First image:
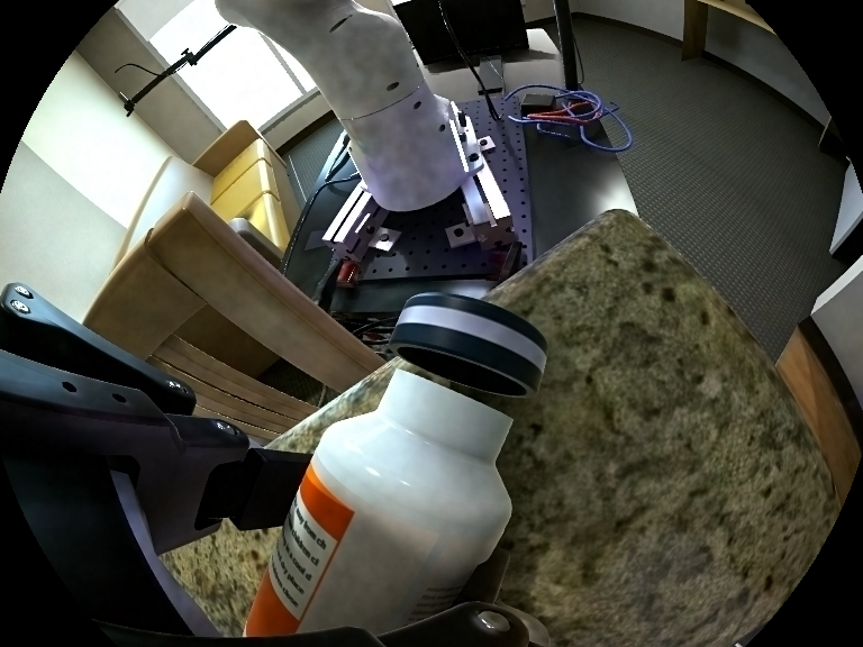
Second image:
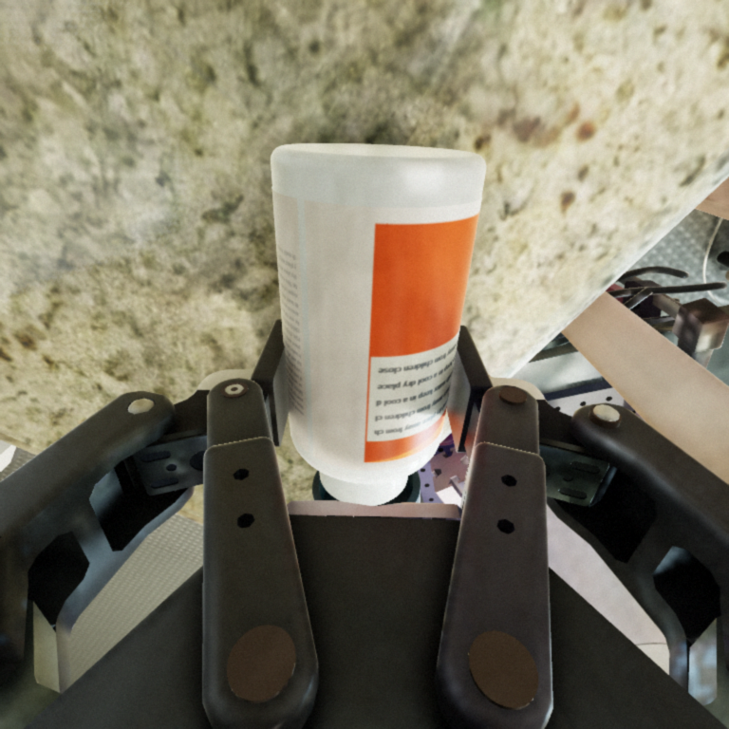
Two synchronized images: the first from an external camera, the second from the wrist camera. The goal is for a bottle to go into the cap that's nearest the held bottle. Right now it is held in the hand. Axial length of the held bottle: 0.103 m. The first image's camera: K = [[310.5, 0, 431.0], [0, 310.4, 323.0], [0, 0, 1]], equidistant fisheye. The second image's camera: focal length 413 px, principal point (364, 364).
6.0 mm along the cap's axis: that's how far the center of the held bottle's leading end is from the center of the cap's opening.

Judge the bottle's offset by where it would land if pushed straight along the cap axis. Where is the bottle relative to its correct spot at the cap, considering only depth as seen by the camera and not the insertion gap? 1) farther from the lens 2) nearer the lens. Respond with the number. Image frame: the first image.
2
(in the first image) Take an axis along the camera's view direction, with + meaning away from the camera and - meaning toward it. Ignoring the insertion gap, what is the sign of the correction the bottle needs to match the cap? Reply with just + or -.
+
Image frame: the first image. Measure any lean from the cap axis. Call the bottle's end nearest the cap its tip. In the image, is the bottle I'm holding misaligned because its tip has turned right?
Yes
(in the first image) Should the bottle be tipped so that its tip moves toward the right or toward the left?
Its tip should move toward the left.
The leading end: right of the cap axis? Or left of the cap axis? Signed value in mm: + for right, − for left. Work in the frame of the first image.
0.2
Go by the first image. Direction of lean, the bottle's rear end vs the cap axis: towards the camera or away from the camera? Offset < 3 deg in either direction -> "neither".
neither
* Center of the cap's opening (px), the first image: (461, 374)
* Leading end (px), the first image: (454, 395)
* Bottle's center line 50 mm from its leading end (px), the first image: (373, 560)
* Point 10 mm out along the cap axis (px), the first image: (448, 411)
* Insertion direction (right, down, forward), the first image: [0.34, -0.90, 0.28]
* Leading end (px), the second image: (363, 471)
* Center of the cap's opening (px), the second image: (365, 480)
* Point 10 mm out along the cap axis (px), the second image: (364, 460)
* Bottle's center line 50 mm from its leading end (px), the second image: (369, 348)
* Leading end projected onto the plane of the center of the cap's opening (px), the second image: (364, 482)
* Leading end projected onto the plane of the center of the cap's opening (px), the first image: (462, 373)
